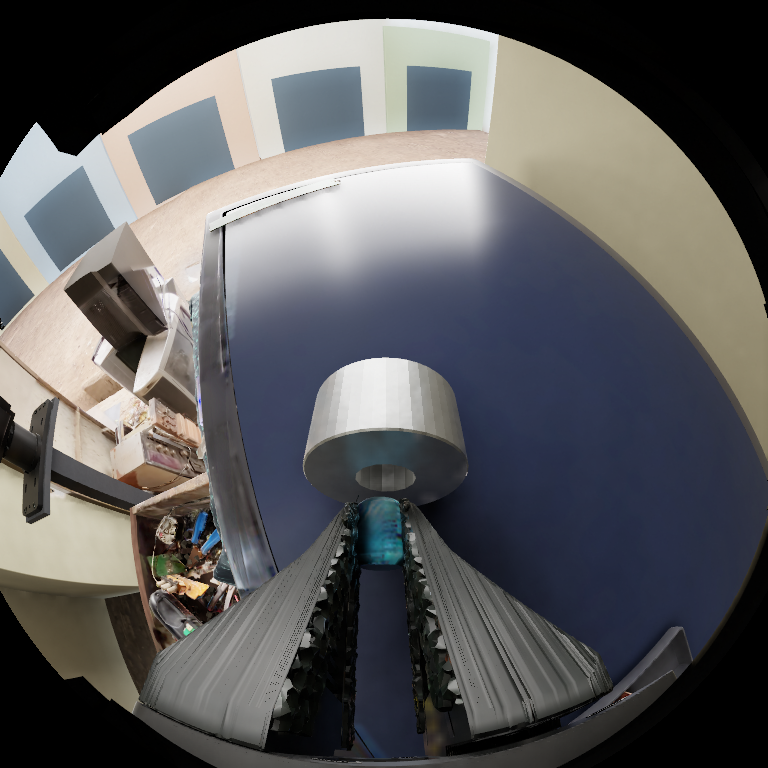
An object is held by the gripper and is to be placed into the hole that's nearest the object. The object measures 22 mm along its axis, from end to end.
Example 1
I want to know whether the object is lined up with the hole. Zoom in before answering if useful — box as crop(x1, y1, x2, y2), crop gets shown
crop(290, 420, 460, 590)
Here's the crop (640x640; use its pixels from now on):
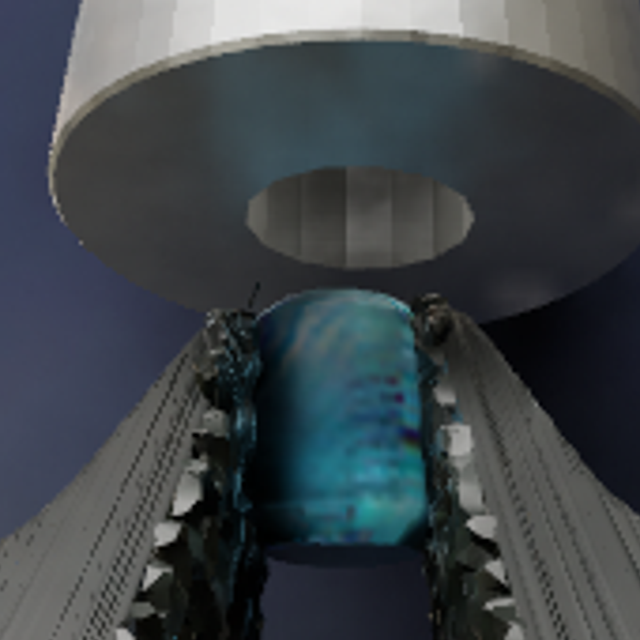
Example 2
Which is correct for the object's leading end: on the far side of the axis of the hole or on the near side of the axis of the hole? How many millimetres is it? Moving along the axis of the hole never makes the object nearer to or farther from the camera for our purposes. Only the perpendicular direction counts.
Far side, 1.9 mm
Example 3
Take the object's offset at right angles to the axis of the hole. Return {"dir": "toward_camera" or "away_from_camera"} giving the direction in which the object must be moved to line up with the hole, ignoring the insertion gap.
{"dir": "toward_camera"}
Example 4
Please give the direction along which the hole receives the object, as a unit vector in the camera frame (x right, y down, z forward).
[0.01, -0.70, 0.72]
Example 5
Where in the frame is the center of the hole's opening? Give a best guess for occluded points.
(359, 222)
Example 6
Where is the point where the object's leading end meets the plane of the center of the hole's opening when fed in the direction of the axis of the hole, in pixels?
(342, 231)
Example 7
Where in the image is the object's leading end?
(340, 316)
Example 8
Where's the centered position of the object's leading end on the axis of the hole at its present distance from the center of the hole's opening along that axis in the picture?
(359, 308)
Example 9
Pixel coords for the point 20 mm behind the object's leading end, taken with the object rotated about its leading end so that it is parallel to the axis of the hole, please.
(337, 532)
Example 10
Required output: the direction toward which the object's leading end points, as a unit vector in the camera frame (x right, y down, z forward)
[0.00, -0.69, 0.72]
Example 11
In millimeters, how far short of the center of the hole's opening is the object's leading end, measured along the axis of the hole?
8.8 mm
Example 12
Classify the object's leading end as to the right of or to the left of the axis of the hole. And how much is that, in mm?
Left, 1.6 mm
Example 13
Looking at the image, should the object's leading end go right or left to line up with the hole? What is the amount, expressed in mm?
Right, 1.6 mm
